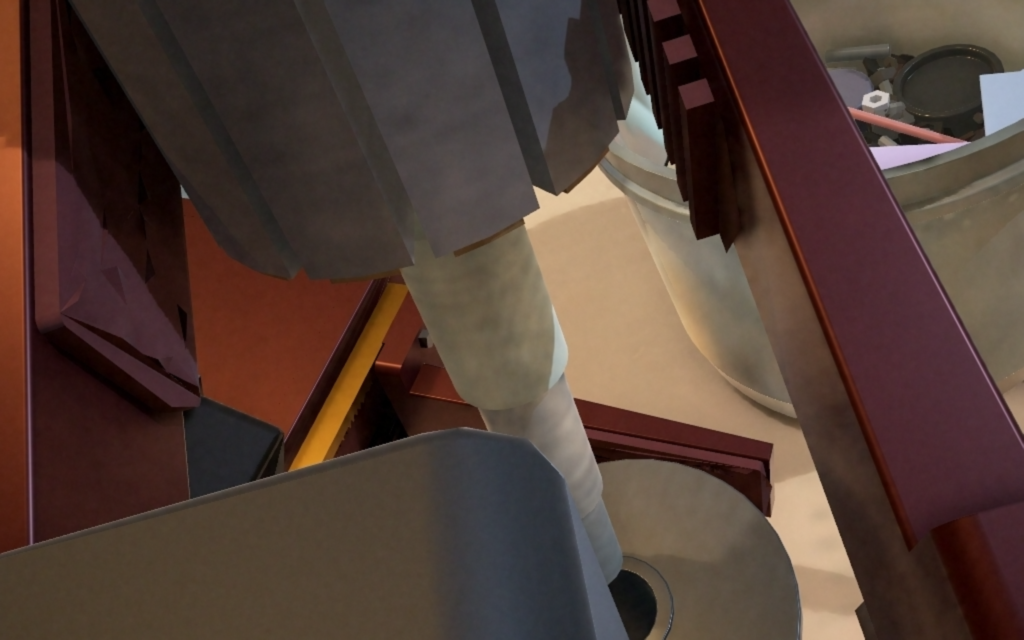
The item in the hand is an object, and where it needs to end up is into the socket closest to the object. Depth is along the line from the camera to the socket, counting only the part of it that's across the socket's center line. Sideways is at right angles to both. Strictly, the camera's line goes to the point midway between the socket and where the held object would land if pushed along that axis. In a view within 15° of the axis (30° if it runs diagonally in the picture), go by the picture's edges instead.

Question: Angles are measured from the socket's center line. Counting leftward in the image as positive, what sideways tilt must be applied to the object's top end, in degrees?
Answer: 6°
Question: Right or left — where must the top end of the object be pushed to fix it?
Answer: It must be pushed to the left.
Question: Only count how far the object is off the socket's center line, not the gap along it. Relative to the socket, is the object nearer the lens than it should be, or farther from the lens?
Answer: Farther
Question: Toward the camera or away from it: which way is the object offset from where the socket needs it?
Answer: Away
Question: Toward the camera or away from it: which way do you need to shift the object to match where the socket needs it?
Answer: Toward
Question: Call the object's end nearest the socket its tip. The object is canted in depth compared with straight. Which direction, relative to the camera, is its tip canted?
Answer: Toward the camera
